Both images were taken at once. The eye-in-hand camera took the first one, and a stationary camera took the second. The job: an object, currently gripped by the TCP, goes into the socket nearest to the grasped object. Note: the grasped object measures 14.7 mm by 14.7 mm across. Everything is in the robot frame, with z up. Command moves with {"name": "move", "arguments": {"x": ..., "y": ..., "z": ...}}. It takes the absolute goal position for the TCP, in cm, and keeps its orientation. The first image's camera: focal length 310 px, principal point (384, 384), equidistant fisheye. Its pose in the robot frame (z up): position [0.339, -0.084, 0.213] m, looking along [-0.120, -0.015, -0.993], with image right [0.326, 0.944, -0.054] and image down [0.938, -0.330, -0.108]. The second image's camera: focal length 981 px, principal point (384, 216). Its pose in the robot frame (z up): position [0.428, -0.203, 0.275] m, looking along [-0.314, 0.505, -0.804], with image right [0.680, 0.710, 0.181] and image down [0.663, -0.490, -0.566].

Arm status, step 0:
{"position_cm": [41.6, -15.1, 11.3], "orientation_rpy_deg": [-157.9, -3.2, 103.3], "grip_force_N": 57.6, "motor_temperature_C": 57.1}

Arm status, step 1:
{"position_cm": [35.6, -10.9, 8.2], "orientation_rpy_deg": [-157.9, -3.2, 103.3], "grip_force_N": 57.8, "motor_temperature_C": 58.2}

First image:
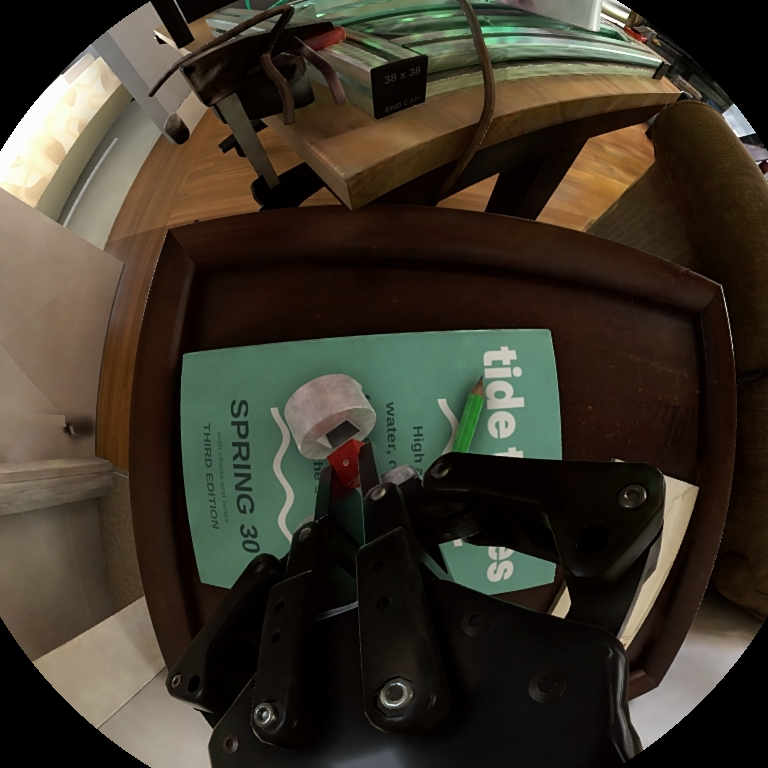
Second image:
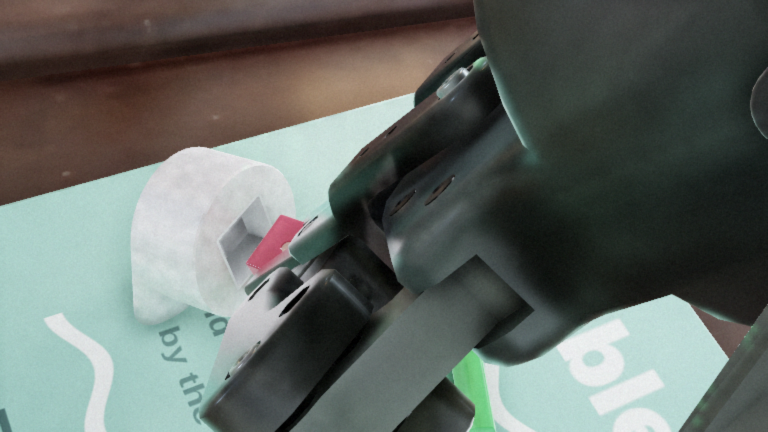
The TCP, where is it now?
[35.6, -10.9, 8.2]

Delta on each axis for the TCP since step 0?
[-6.0, 4.2, -3.1]

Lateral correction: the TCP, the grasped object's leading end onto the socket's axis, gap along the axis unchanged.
{"name": "move", "arguments": {"x": 35.5, "y": -10.9, "z": 8.4}}
